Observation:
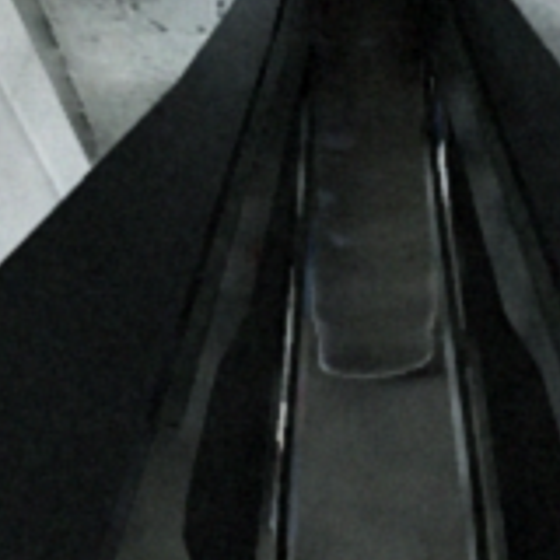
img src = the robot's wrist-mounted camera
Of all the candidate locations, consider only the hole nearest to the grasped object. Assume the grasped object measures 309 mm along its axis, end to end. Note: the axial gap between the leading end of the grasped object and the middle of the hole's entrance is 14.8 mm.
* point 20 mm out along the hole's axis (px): (420, 295)
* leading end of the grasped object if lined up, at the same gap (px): (419, 307)
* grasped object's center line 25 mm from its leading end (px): (373, 287)
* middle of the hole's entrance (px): (416, 338)
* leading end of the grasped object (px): (375, 359)

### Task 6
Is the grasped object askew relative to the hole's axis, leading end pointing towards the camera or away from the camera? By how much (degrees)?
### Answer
4 deg towards

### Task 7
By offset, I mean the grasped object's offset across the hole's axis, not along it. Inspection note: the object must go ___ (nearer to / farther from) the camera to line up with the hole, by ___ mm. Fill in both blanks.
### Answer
Farther from, 8.3 mm

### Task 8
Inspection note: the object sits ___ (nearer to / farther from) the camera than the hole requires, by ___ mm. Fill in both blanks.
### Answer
Nearer to, 8.3 mm

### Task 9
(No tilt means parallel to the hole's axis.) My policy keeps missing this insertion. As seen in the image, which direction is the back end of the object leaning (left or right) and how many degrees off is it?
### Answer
Left, 2 degrees

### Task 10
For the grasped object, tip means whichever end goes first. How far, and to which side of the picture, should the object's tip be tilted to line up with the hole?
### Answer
2° to the left
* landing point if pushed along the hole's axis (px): (375, 389)
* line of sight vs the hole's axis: 17 deg
